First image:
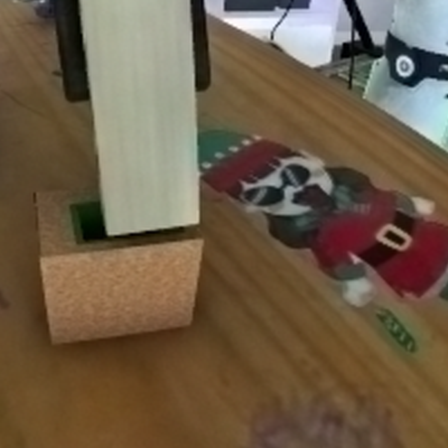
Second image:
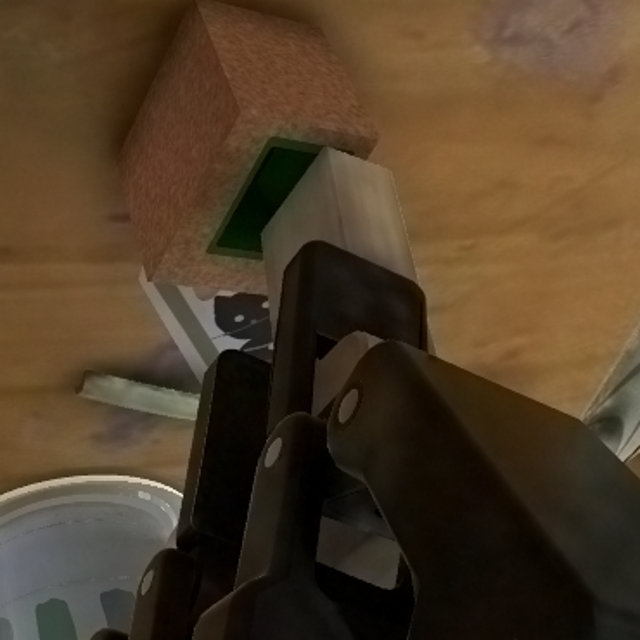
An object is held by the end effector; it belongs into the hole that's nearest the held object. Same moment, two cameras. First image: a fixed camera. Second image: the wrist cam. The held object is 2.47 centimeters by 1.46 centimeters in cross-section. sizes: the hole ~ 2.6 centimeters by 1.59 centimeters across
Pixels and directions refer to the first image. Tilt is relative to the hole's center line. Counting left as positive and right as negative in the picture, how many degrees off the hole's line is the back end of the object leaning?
6°

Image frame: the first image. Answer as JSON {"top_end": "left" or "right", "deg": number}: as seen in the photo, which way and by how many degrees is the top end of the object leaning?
{"top_end": "left", "deg": 6}

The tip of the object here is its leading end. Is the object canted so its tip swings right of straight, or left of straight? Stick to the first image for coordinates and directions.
Right

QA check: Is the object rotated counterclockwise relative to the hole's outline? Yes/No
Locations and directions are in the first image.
No

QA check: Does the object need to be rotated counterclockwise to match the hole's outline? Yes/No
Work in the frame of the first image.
Yes

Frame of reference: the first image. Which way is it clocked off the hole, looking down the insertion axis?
Clockwise

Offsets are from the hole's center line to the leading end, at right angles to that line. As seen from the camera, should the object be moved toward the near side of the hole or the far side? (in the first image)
far

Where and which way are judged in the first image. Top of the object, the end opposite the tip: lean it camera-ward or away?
Camera-ward

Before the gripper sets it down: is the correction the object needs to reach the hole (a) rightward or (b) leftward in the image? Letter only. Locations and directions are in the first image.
b

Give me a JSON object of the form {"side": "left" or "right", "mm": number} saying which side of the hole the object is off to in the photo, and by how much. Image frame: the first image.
{"side": "right", "mm": 7}
